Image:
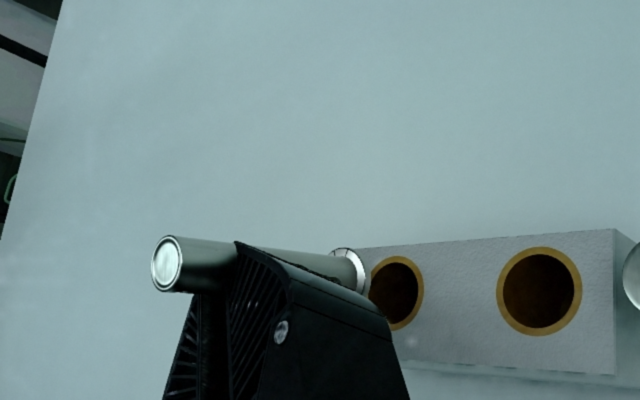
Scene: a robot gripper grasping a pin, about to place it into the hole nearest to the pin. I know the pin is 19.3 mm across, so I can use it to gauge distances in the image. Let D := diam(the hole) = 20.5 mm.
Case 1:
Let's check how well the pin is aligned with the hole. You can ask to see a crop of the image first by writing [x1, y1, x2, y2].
[110, 20, 490, 400]
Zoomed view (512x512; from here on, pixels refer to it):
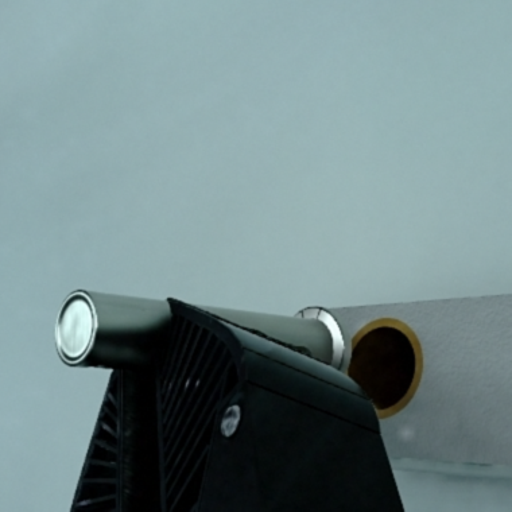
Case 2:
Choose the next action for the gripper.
Tilt the pin's back end 8° toward the top of the picture, pivoting on its leading end. Then guide it straight in.
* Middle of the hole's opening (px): x=380, y=367
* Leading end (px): x=319, y=349
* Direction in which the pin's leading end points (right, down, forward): [0.70, 0.15, 0.70]
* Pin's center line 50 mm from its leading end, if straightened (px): x=144, y=295
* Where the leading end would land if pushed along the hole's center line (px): x=381, y=368
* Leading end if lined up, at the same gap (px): x=318, y=348
